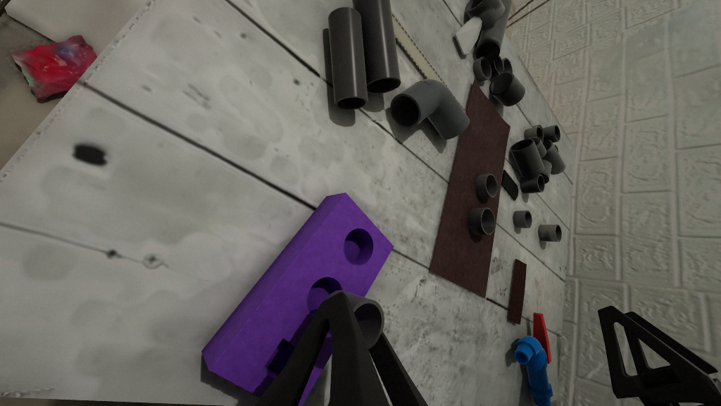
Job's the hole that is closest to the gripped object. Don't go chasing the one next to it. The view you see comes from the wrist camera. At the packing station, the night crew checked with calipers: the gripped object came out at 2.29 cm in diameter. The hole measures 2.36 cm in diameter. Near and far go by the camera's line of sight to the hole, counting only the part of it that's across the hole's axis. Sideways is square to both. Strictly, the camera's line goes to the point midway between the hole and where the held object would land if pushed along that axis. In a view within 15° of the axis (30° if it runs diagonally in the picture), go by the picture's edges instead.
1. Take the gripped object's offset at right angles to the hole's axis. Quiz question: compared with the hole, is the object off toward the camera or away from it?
Away from it
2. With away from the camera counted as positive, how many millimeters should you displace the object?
-2.6 mm
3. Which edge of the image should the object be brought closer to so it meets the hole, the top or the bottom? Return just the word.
top
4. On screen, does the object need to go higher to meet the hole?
Yes
